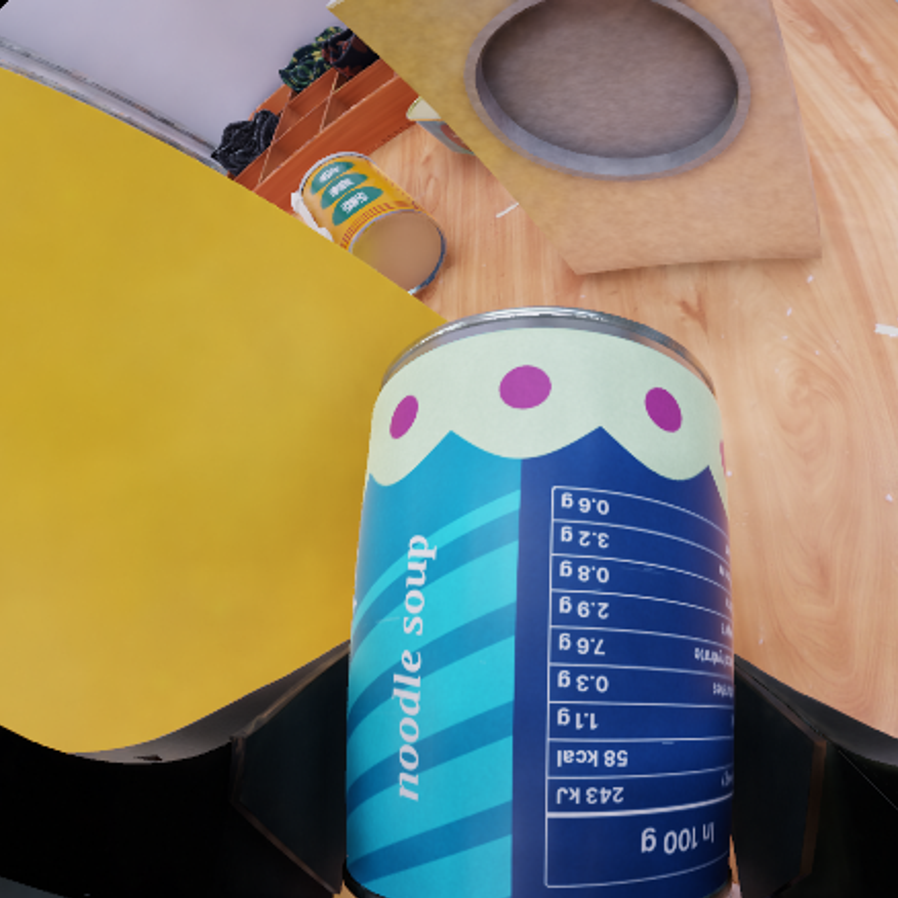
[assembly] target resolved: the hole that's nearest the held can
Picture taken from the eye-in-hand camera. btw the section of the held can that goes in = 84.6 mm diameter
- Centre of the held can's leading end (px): (547, 409)
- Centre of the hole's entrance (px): (605, 93)
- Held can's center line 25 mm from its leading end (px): (544, 500)
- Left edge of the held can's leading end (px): (381, 406)
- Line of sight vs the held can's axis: 60°
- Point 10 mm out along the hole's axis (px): (602, 108)
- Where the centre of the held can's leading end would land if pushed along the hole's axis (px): (605, 92)

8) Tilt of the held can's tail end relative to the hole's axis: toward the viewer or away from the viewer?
Toward

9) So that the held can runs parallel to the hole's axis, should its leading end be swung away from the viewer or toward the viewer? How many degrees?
Toward, 8°

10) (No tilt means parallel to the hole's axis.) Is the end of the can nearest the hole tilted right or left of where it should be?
left

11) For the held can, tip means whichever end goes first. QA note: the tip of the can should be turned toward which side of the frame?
Right
